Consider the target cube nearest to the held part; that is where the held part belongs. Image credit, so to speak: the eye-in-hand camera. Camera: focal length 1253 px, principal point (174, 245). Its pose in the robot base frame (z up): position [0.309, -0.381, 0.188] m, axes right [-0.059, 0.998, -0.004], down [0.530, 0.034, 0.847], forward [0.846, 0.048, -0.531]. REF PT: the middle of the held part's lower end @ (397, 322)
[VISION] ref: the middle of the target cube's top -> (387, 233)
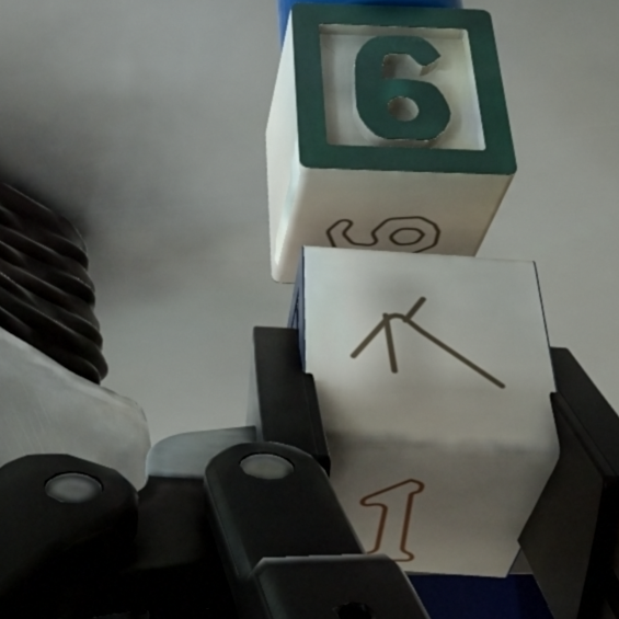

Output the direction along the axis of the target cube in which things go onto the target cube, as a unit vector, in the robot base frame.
[0.00, 0.00, -1.00]
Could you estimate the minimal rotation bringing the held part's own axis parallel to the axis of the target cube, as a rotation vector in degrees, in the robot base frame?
[-3, 10, 0]
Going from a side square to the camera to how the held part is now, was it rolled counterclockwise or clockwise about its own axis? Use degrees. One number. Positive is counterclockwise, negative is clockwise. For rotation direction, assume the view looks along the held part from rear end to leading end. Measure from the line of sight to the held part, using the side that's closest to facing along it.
-14
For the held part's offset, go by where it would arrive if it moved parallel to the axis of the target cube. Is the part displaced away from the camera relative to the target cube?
Yes
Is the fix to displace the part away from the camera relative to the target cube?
No
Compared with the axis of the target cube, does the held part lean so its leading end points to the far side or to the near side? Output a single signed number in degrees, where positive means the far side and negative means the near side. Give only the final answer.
11
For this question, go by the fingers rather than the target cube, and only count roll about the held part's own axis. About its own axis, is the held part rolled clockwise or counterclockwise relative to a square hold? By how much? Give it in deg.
0°
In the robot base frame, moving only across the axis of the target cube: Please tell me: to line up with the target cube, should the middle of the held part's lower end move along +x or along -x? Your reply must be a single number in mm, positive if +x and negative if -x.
-1.5
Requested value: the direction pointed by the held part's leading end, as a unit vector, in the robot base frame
[0.18, 0.05, -0.98]
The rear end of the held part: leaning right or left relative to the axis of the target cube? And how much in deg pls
0°
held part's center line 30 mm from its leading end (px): (416, 512)
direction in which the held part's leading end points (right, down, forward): [0.04, -0.74, 0.67]
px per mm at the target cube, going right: 7.1
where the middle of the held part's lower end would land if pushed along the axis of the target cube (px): (389, 239)
